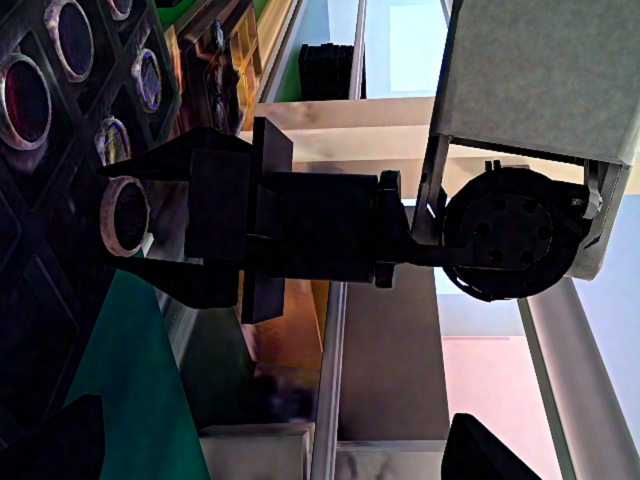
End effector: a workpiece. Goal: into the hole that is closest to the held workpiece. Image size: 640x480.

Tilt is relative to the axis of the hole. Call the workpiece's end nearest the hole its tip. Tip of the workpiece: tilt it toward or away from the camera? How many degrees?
Toward, 5°
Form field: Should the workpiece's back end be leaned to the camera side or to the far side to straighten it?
The back end should be leaned 5° to the far side.
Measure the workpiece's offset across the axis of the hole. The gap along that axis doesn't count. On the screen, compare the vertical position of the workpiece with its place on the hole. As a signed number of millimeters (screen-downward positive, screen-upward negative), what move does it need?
+9.1 mm
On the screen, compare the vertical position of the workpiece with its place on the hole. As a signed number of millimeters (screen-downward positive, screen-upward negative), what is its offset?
-9.1 mm
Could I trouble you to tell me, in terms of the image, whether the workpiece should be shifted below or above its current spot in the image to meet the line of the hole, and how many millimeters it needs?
Below, 9.1 mm
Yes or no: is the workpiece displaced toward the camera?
No
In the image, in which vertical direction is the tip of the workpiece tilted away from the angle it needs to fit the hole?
Up
